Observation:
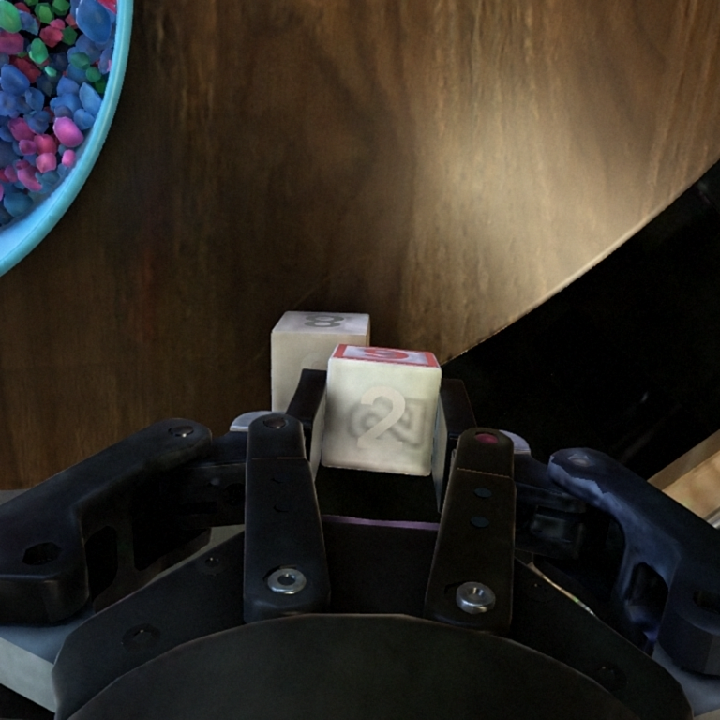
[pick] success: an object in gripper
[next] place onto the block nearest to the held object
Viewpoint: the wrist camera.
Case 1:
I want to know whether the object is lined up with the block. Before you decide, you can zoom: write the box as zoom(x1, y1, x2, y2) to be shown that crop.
zoom(170, 190, 560, 580)
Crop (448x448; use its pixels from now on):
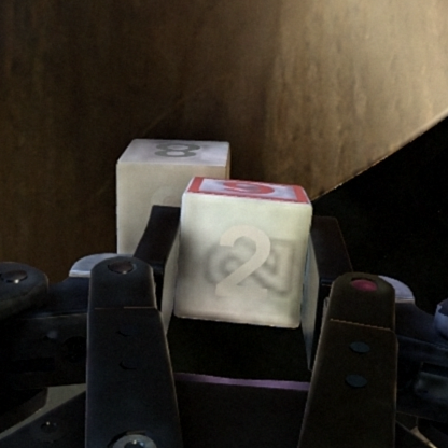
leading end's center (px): [242, 236]
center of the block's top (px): [170, 216]
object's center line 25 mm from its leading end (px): [241, 257]
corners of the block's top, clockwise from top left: [115, 161], [227, 165], [224, 270], [116, 265]
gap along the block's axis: 4.0 mm
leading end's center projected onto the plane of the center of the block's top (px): [242, 231]
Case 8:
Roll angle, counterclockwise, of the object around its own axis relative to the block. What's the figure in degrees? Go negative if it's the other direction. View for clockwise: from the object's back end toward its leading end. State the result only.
-4
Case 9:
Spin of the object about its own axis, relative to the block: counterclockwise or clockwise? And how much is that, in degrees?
clockwise, 4 deg
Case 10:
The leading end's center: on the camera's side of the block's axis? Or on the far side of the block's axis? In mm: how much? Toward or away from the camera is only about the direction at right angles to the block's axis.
far side, 0.1 mm
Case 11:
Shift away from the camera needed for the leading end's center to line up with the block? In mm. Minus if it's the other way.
-0.1
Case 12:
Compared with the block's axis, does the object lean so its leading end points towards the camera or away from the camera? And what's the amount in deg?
away, 8 deg
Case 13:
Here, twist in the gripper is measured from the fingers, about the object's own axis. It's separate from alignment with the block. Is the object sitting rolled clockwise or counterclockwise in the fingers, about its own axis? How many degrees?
clockwise, 1 deg
